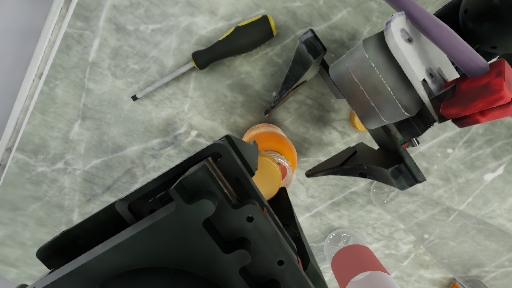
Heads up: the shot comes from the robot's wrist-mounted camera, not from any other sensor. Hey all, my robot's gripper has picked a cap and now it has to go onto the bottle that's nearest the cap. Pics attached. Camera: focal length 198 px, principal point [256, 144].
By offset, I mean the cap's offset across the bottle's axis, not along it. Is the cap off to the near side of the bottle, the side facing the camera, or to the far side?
near
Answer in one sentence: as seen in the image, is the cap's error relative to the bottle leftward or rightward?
Its error is leftward.
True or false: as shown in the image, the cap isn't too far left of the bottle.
False
